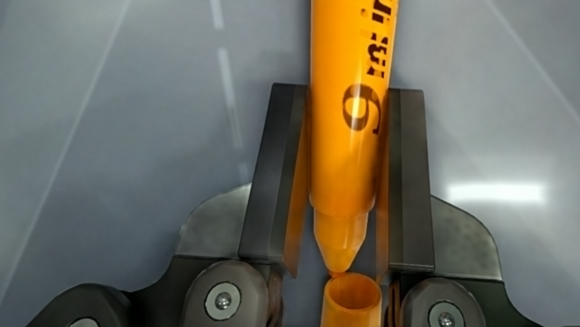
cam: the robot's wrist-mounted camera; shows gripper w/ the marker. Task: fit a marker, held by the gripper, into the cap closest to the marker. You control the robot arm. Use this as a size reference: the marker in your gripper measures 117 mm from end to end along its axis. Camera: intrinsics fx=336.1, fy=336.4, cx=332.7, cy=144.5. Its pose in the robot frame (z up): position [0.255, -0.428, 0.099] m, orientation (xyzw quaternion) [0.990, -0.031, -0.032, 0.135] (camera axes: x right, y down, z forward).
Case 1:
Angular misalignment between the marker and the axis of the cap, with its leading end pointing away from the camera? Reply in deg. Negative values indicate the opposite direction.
5
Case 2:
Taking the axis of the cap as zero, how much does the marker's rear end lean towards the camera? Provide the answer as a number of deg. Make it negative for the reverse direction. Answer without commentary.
5
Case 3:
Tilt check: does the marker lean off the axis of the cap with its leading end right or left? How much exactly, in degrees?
0°
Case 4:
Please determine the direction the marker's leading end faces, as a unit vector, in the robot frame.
[-0.12, -0.99, -0.12]
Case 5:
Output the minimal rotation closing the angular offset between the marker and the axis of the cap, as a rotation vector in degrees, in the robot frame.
[-5, 1, 0]
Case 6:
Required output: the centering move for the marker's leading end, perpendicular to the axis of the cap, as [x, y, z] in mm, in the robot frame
[4.3, -0.6, 3.4]
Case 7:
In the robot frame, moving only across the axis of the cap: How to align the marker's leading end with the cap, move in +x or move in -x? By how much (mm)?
4.3 mm +x
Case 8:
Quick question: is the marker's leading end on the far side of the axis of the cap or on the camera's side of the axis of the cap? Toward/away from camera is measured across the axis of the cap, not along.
Far side
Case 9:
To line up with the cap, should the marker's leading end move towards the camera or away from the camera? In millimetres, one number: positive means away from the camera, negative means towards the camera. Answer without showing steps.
-3.3
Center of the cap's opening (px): (353, 290)
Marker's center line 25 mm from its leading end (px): (343, 202)
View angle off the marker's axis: 46°
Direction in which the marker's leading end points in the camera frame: [-0.05, 0.92, 0.38]
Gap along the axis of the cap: 1.6 mm
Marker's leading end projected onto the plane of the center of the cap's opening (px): (338, 281)
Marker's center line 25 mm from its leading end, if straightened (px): (343, 198)
